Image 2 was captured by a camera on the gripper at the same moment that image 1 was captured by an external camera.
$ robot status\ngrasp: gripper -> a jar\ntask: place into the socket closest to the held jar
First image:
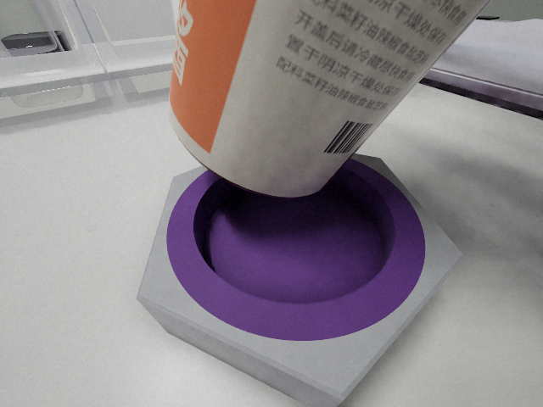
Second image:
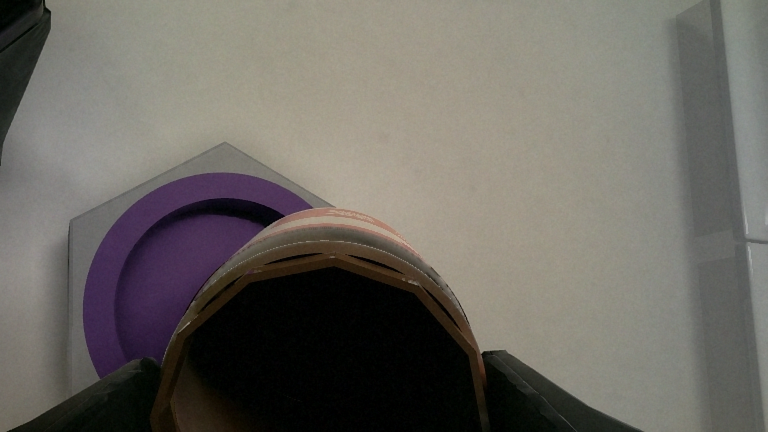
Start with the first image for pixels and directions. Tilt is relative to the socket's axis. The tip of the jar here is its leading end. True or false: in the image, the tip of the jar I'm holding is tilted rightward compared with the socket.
False

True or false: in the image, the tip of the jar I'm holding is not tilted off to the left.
False

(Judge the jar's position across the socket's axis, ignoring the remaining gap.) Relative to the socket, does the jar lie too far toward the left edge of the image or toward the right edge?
It lies too far toward the left edge.

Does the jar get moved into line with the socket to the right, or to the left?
right

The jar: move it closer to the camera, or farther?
Closer

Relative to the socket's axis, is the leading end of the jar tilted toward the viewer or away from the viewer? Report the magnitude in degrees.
8° away

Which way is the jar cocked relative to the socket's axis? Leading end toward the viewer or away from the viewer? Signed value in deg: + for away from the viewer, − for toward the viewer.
8
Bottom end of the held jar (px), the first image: [257, 137]
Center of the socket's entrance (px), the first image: [291, 208]
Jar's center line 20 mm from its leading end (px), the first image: [280, 87]
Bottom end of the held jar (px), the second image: [329, 311]
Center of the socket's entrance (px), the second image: [231, 305]
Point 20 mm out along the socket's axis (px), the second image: [247, 297]
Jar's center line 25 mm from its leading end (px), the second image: [328, 330]
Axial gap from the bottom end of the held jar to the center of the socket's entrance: 14.7 mm
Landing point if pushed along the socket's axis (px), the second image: [313, 316]
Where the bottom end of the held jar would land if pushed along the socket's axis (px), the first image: [259, 169]

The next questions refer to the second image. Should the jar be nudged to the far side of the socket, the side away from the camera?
No
